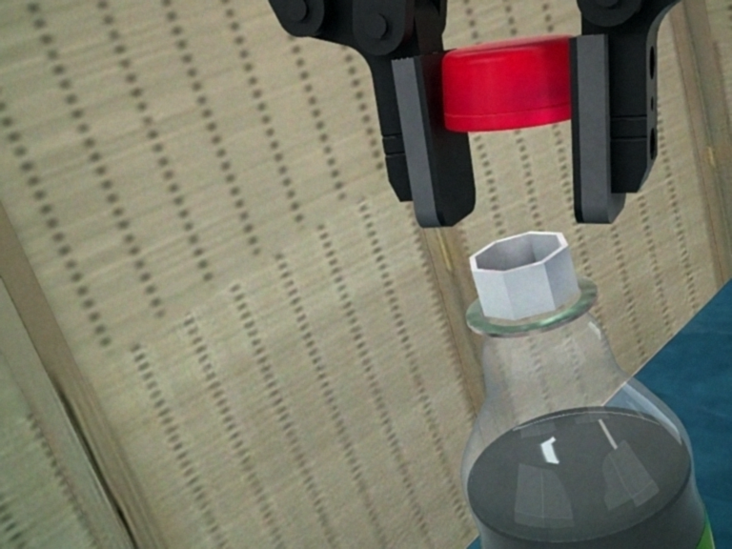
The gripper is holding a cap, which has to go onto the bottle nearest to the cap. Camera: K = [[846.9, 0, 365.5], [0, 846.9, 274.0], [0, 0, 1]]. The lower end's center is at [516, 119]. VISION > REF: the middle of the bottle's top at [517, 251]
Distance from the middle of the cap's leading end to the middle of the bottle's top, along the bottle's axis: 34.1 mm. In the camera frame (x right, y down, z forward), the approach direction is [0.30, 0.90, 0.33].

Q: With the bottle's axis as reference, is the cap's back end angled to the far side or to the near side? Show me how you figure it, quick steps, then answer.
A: If it were straight, the cap would be seen about 78° from end-on
It's seen about 82° from end-on
Its back end leans 82 - 78 = 4° to the far side, so its lower end points to the near side
=> Far side

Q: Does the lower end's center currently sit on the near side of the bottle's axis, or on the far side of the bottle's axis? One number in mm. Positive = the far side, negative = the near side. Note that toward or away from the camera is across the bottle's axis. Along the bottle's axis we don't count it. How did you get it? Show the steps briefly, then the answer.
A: Lower end at [516, 119], bottle at [517, 251]
Gap along the axis ≈ 34.1 mm
Pushed straight on, it lands at [551, 261]
Its miss has a component of 18.0 px to the near side
Scale that way ≈ 1.51 px/mm
Offset = 18.0 / 1.51 = 11.9 mm
=> -11.9

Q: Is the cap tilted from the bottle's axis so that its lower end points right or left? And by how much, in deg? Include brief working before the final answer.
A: Lower end at [516, 119]
10 mm back along its center line: [512, 72]
If it were straight, that would be at [505, 74]
The difference has a component of 7.5 px right
At about 4.82 px/mm, that's 7.5 / 4.82 = 1.6 mm
Its back end leans asin(1.6 / 10) = 9° that way, so its lower end points left
=> 9° left
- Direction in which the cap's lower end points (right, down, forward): [0.14, 0.95, 0.28]
